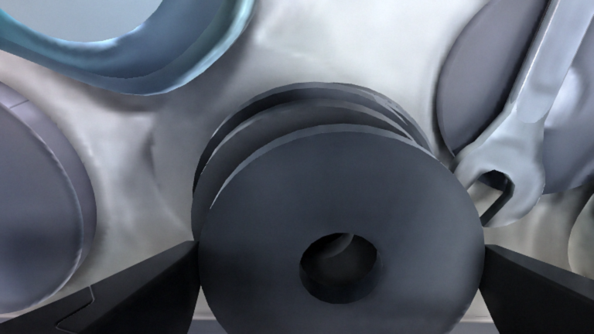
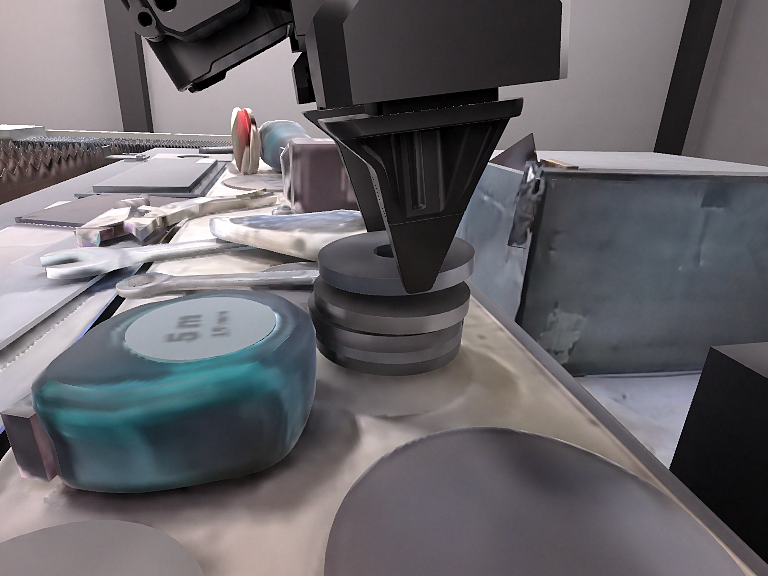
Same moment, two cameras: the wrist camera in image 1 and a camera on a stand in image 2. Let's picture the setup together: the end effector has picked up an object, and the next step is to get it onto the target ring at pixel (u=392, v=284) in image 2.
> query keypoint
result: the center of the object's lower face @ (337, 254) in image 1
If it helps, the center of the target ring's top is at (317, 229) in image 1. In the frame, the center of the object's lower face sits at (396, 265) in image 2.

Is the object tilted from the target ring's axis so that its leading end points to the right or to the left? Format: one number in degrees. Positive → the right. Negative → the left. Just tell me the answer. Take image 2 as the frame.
5

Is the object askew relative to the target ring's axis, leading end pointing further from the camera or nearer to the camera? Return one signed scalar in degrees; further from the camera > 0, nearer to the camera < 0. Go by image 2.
1

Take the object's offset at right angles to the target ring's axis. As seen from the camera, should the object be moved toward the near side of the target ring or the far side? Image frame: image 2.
near

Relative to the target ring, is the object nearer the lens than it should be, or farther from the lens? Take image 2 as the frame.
Farther

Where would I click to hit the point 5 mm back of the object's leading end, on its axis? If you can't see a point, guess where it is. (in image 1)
(339, 264)

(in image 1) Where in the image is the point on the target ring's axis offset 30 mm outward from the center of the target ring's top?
(323, 303)

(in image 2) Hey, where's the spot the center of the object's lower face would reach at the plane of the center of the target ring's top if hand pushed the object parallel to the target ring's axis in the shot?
(395, 280)

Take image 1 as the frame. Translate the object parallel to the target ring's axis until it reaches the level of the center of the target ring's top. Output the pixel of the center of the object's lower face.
(335, 237)
